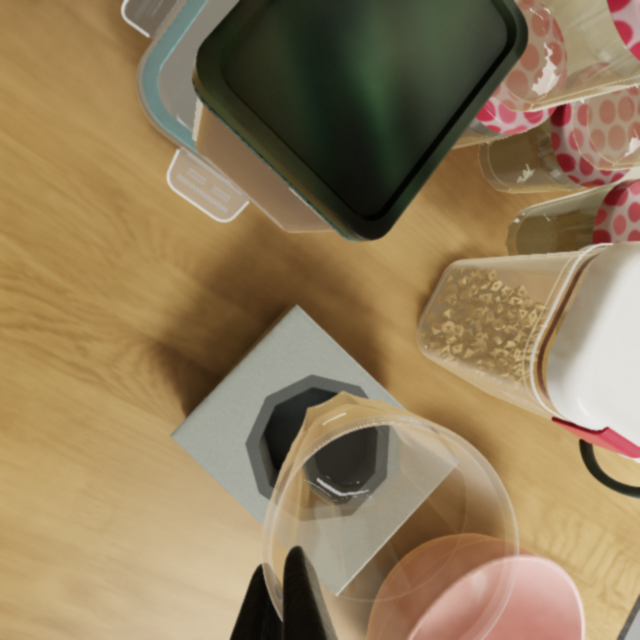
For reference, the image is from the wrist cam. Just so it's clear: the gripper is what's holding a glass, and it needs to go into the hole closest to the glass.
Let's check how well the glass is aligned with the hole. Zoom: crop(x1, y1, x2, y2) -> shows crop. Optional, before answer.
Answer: crop(210, 320, 510, 620)
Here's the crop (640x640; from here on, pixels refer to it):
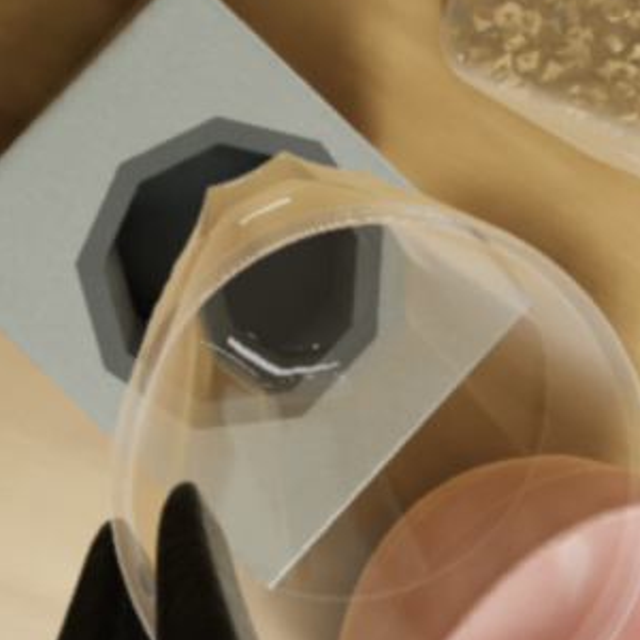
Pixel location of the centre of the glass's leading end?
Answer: [295, 270]
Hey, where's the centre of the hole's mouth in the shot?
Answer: [233, 273]
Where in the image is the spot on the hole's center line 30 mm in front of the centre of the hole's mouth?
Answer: [237, 301]
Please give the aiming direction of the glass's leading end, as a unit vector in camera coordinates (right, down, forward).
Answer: [-0.04, 0.04, 1.00]
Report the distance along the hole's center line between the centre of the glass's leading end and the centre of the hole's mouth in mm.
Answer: Unclear when looking along the axis: about 0 to 6 mm. A look from the side would help.
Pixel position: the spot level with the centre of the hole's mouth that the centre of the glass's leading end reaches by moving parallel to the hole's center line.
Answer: [294, 269]
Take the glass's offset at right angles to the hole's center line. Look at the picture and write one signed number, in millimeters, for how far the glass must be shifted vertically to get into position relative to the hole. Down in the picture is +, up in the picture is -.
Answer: +1.1 mm
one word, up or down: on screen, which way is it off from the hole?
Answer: up
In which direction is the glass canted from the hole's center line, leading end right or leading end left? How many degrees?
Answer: 0°
